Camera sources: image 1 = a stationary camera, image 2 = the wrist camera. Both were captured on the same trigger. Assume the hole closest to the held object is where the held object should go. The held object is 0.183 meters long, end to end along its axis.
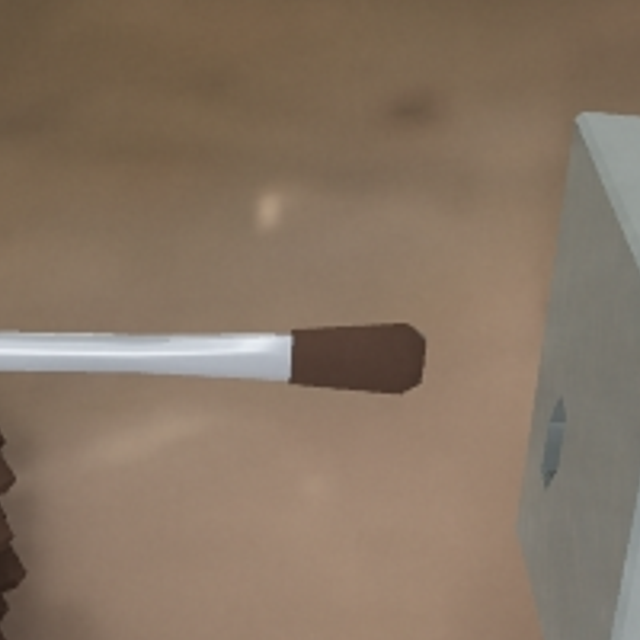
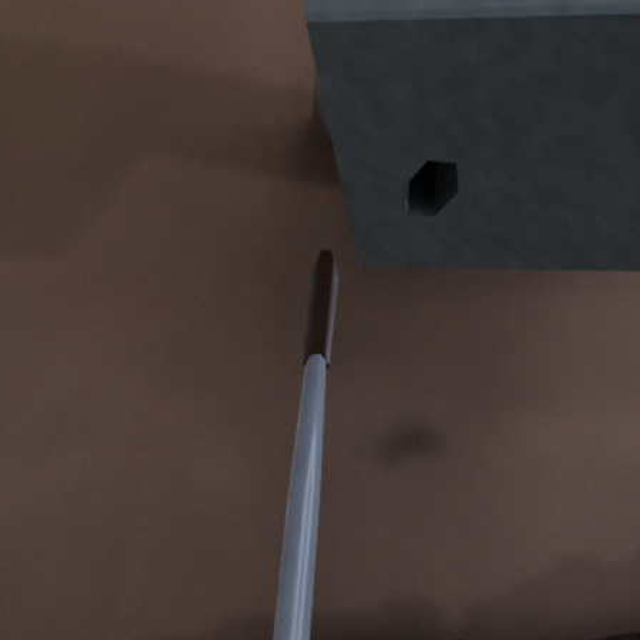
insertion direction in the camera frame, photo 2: [0.11, -0.78, 0.61]
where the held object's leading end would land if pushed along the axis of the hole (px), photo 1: (537,364)
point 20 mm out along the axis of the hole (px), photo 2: (421,388)
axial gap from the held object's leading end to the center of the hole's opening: 9 mm
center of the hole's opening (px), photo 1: (553,444)
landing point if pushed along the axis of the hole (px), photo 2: (334,178)

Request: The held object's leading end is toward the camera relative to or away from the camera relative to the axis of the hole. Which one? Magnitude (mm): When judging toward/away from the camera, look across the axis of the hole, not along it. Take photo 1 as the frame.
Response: away, 7 mm

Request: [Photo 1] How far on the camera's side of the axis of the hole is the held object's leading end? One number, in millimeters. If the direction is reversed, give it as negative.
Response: -7

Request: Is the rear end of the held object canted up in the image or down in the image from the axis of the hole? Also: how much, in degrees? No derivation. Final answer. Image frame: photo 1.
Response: down, 1 degree
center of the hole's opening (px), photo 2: (430,189)
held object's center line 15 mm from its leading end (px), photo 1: (220,356)
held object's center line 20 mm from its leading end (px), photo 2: (305,482)
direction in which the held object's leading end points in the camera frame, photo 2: [0.10, -0.79, 0.60]
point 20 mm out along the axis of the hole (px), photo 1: (281,438)
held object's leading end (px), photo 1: (423,359)
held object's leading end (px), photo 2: (325,261)

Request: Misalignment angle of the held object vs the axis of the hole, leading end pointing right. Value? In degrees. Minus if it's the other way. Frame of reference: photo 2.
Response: -1

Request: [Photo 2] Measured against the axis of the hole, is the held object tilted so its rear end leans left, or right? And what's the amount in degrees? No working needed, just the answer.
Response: right, 1 degree
